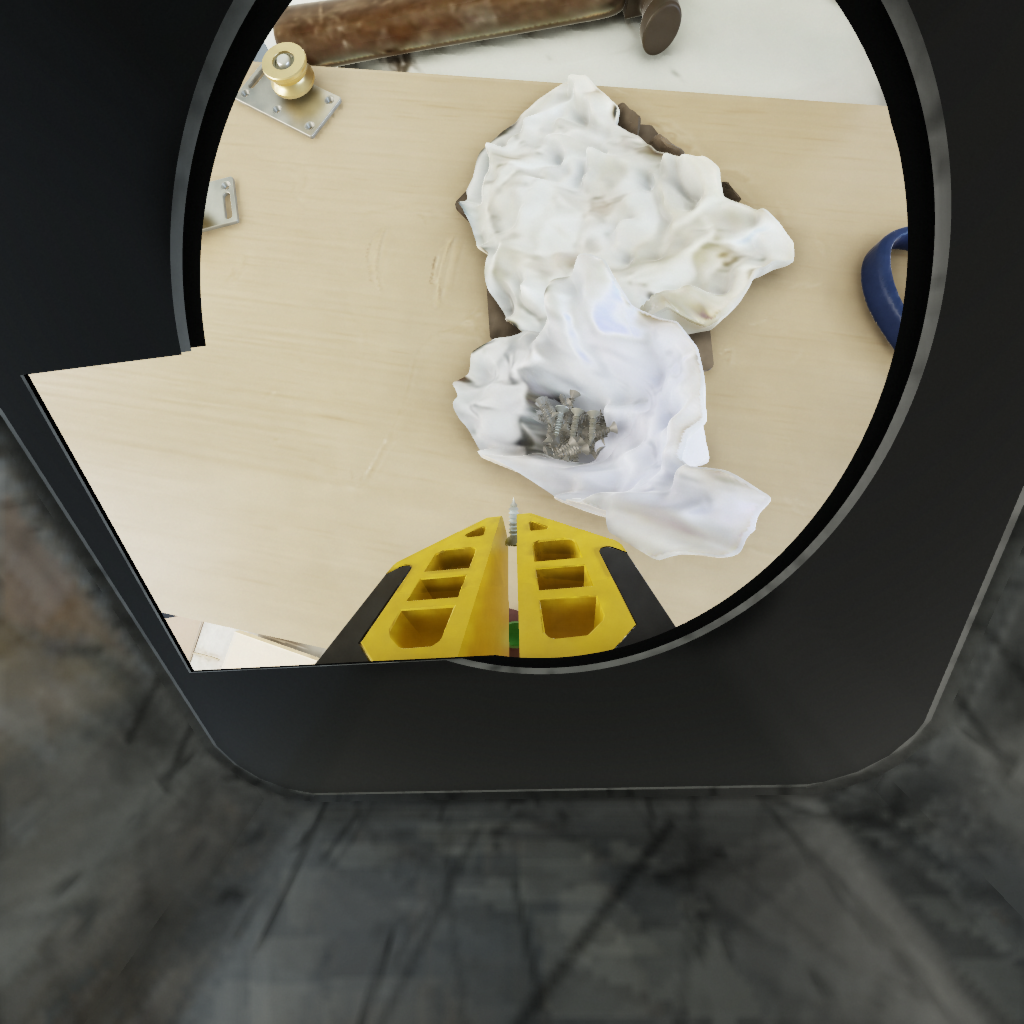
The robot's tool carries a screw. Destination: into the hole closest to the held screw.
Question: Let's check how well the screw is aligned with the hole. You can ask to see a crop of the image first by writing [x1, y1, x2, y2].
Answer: [370, 460, 580, 670]
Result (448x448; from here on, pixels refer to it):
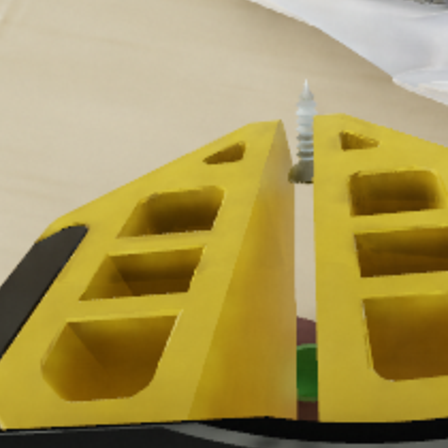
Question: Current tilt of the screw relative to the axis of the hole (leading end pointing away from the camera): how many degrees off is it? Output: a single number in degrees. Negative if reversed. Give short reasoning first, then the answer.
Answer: If it were straight, the screw would be seen about 62° from end-on
It's seen about 73° from end-on
Its back end leans 73 - 62 = 11° farther from the camera, so its leading end points closer to the camera
Final answer: -11
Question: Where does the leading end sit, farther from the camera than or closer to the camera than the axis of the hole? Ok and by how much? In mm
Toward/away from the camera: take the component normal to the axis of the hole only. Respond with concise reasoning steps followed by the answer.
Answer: Leading end at [307, 181], hole at [310, 371]
Gap along the axis ≈ 28.9 mm
Pushed straight in, it lands at [314, 326]
Its miss has a component of 44.1 px farther from the camera
Scale that way ≈ 4.14 px/mm
Offset = 44.1 / 4.14 = 10.7 mm
Final answer: 10.7 mm farther
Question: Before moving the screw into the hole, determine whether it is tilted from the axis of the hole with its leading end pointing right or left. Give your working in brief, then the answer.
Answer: Leading end at [307, 181]
10 mm back along its center line: [306, 120]
If it were straight, that would be at [304, 124]
The difference has a component of 2.8 px right
At about 6.4 px/mm, that's 2.8 / 6.4 = 0.4 mm
Its back end leans asin(0.4 / 10) = 2° that way, so its leading end points left
Final answer: Left
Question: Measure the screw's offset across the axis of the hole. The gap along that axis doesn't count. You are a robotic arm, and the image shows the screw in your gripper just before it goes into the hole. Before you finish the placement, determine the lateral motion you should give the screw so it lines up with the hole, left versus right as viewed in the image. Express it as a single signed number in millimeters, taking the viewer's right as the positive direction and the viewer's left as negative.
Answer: -1.0 mm
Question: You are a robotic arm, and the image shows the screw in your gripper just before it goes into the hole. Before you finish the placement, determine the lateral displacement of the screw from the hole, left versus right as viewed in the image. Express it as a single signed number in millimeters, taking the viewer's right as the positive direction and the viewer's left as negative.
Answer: +1.0 mm
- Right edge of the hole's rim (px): [344, 369]
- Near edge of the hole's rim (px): [312, 397]
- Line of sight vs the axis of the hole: 47°
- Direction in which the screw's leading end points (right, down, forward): [0.01, 0.98, 0.19]
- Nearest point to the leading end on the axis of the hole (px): [302, 216]
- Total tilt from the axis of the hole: 11°
